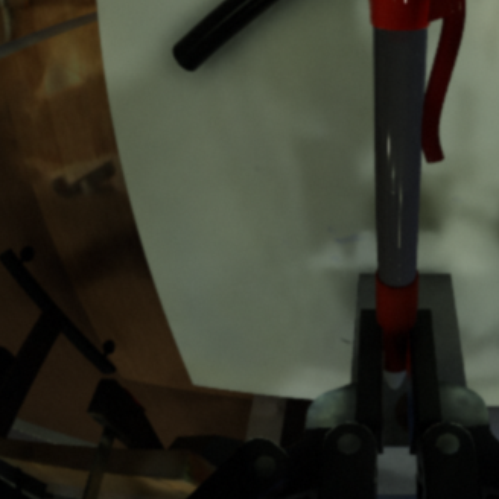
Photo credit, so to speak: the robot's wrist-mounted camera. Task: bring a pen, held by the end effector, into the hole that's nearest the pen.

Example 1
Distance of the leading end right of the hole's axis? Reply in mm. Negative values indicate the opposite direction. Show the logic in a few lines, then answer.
Leading end at (394, 384), hole at (424, 411)
Gap along the axis ≈ 5.0 mm
Pushed straight in, it lands at (394, 391)
Its miss has a component of 32.0 px left
Scale that way ≈ 2.87 px/mm
Offset = 32.0 / 2.87 = 11.1 mm
So: -11.1
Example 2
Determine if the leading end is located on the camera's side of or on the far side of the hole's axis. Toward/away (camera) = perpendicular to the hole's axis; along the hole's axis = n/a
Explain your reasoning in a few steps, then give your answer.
Leading end at (394, 384), hole at (424, 411)
Gap along the axis ≈ 5.0 mm
Pushed straight in, it lands at (394, 391)
Its miss has a component of 17.8 px away from the camera
Scale that way ≈ 2.41 px/mm
Offset = 17.8 / 2.41 = 7.4 mm
So: Far side
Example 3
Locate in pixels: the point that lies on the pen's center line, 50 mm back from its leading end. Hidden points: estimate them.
(396, 285)
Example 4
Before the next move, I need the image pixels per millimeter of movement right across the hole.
2.9
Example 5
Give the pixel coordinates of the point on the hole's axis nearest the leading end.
(425, 404)
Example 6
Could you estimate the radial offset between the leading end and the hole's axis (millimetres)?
13.3 mm
